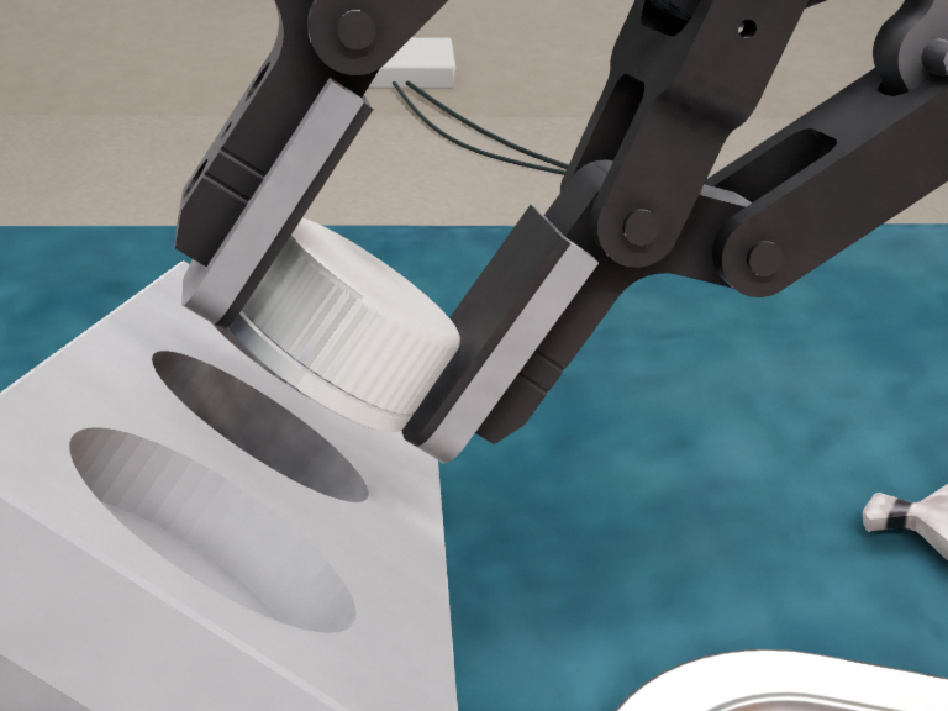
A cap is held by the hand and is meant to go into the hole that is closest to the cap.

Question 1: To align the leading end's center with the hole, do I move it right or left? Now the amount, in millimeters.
left, 1.1 mm
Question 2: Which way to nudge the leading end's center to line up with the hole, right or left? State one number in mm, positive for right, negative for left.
-1.1
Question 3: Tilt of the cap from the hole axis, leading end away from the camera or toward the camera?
away
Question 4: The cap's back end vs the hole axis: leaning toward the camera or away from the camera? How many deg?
toward, 3.9°
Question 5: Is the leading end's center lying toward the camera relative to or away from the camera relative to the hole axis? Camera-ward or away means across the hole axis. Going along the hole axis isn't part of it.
toward
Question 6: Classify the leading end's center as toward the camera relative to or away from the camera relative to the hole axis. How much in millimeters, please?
toward, 3.1 mm
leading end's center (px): (312, 365)
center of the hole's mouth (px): (262, 425)
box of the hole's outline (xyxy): [152, 350, 368, 502]
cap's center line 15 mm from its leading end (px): (369, 283)
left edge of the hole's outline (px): (154, 352)
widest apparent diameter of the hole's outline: 258 px
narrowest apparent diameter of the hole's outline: 59 px
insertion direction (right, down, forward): [-0.57, 0.81, 0.11]
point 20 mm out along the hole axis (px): (336, 316)
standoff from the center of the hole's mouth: 12.3 mm
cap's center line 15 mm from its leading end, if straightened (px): (369, 282)
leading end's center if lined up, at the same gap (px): (308, 358)
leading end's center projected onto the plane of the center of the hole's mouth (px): (265, 433)
